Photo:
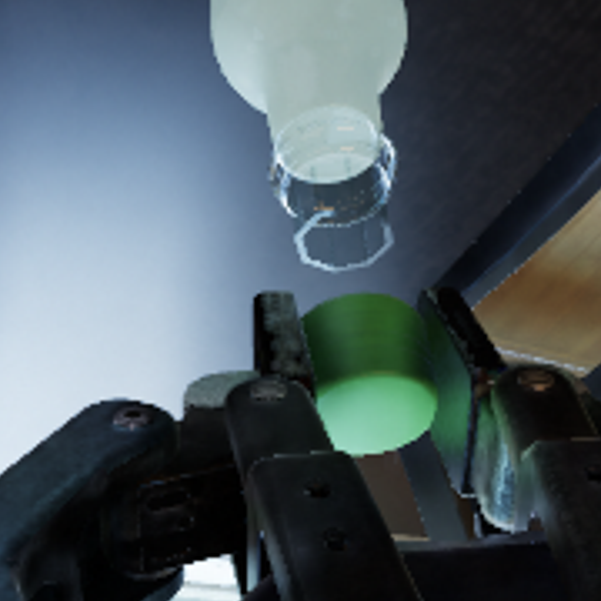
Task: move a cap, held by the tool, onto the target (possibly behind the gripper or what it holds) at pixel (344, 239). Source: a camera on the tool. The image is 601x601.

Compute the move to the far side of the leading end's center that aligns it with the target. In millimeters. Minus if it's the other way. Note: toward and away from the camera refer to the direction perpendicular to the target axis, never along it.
3
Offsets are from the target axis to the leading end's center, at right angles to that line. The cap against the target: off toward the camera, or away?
toward the camera
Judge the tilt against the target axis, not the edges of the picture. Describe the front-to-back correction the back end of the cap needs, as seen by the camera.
Leaning away from the camera
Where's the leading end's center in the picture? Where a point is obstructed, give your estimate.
[357, 338]
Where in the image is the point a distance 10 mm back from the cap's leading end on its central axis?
[363, 381]
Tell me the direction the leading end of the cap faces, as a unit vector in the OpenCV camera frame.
[-0.04, -0.72, 0.70]
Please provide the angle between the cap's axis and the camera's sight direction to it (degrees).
50°
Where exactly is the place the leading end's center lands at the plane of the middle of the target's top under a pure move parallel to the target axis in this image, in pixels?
[340, 229]
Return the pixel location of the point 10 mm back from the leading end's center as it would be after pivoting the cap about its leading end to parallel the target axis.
[363, 385]
